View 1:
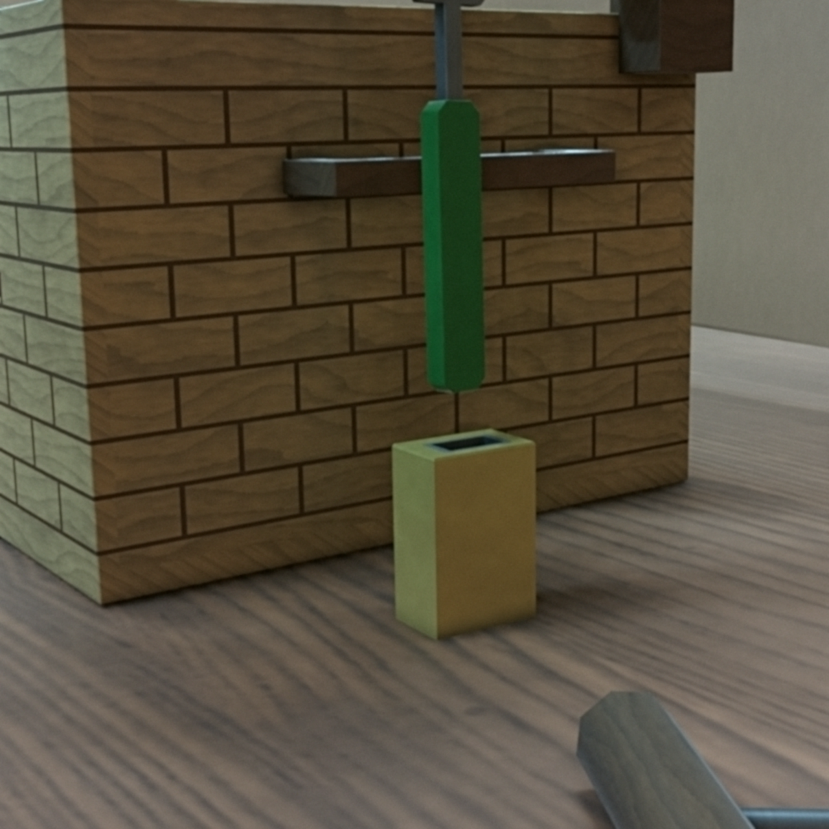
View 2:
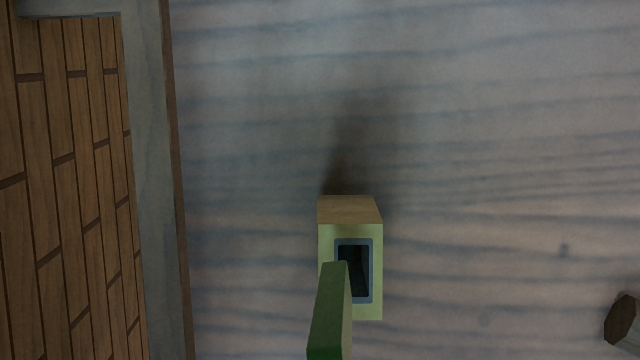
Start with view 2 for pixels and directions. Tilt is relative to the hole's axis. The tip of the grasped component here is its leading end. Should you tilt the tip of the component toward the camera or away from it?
toward

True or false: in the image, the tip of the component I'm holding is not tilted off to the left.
True

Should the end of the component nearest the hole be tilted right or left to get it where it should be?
left

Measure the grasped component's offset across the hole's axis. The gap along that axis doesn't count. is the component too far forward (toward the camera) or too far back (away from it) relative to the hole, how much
too far forward, 1 mm

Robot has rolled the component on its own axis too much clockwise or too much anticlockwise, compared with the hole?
anticlockwise

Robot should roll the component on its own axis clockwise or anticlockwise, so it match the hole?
clockwise

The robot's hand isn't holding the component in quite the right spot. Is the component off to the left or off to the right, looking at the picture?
It's off to the left.
